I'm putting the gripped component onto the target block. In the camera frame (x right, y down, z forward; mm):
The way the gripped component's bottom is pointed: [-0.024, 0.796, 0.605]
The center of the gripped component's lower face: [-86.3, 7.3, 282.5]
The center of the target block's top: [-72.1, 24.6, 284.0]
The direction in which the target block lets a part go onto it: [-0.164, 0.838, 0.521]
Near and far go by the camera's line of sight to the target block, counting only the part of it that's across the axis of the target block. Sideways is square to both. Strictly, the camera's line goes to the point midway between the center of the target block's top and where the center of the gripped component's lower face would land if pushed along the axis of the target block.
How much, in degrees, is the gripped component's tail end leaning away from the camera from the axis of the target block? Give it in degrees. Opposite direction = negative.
-3.5

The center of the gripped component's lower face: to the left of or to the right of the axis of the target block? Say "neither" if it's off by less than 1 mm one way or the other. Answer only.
left

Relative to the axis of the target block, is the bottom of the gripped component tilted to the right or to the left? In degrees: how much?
right, 9.0°

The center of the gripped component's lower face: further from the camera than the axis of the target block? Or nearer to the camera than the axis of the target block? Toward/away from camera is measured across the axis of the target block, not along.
further
